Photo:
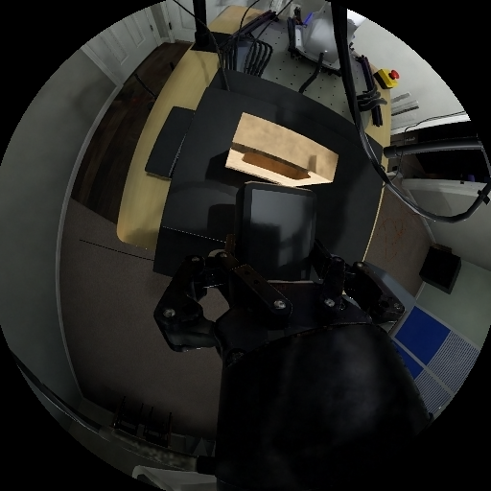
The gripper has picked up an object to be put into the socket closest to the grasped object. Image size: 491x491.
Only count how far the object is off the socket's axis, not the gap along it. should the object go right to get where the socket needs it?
no

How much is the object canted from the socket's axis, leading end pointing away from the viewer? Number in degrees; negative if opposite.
3

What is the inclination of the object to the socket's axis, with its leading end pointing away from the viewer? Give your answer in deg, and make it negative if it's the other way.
3

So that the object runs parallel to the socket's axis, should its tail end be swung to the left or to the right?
Left

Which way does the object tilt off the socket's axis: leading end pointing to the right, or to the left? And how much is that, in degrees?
Left, 13°

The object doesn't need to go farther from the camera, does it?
Yes, it does.

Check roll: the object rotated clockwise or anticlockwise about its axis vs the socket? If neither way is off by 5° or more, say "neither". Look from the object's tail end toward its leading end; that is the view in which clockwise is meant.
neither

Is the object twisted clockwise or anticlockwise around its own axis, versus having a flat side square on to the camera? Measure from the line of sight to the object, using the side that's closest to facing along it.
Clockwise

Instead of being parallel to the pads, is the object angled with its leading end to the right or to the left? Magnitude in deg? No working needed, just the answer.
Right, 1°
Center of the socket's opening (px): [275, 167]
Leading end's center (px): [276, 187]
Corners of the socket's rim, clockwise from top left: [246, 150], [314, 177], [295, 180], [240, 160]
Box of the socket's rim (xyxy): [240, 150, 314, 180]
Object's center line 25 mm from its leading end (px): [274, 213]
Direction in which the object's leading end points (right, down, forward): [0.06, -0.99, -0.14]
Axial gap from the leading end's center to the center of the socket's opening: 25.7 mm
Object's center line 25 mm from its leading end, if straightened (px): [268, 212]
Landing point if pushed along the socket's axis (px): [283, 163]
